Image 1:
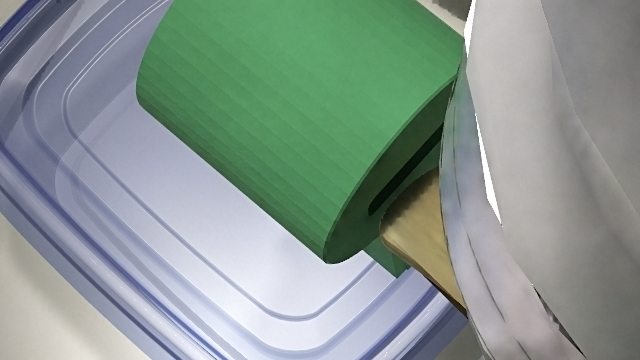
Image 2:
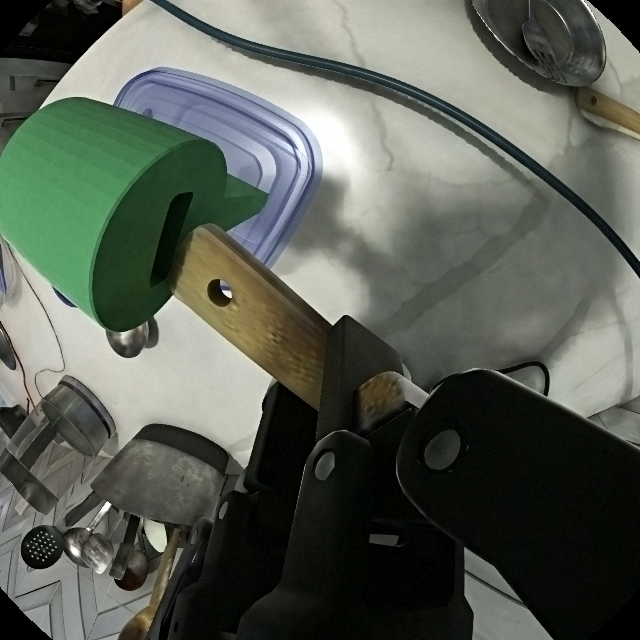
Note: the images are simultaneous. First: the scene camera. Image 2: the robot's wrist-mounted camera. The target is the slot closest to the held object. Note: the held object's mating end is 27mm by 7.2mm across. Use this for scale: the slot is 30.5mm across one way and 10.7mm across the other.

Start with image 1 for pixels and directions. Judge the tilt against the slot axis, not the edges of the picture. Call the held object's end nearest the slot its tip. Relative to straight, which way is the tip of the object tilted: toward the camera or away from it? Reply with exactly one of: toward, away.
away
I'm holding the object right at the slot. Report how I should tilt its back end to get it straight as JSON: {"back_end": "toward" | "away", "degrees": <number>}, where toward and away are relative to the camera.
{"back_end": "away", "degrees": 8}
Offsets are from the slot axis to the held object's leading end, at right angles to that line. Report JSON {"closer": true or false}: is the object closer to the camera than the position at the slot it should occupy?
{"closer": false}
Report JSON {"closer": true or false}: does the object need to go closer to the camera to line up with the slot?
{"closer": true}
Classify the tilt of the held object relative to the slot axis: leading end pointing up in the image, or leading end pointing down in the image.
up
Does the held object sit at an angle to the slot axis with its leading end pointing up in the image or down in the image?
up
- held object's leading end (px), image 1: (408, 188)
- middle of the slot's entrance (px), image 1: (411, 164)
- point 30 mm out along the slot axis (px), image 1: (512, 246)
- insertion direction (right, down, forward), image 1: [-0.75, -0.62, 0.24]
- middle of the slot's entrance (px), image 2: (168, 241)
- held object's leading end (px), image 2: (180, 251)
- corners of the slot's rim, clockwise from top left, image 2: (173, 194), (195, 190), (167, 277), (147, 290)
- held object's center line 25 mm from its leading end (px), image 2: (240, 302)
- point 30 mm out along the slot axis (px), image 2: (256, 292)
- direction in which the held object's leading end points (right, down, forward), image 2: [-0.77, -0.64, -0.08]
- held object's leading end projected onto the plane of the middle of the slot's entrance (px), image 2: (175, 247)
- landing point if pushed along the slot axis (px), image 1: (401, 182)
